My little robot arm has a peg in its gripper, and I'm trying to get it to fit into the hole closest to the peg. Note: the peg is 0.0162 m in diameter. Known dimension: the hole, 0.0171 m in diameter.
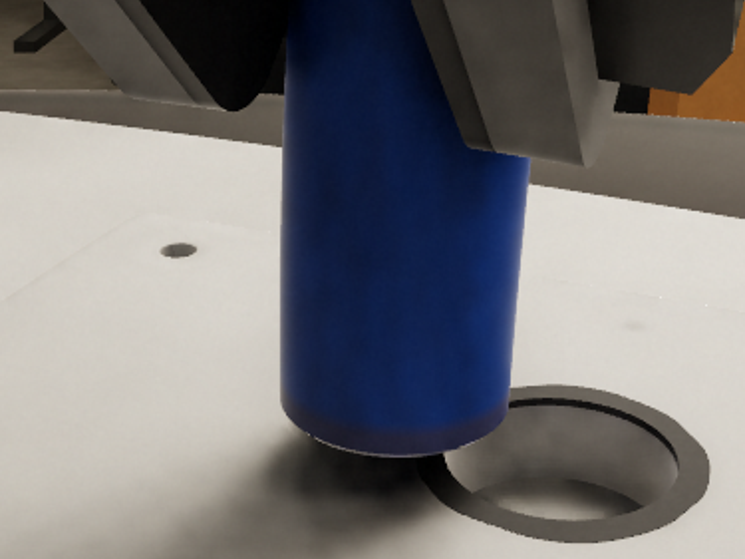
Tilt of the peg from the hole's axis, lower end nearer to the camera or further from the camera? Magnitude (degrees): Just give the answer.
nearer, 1 degree

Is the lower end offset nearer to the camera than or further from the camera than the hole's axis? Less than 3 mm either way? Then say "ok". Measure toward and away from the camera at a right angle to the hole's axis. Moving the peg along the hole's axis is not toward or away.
ok

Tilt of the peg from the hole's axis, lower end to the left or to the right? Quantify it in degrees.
left, 1 degree

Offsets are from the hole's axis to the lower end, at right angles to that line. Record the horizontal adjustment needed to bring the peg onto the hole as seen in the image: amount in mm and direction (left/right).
12 mm right

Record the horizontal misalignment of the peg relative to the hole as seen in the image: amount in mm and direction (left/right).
12 mm left
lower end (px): [394, 402]
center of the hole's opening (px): [561, 454]
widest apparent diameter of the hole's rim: 236 px
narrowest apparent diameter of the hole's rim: 119 px
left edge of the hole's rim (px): [443, 448]
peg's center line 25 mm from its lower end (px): [414, 49]
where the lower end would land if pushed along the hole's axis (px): [393, 449]
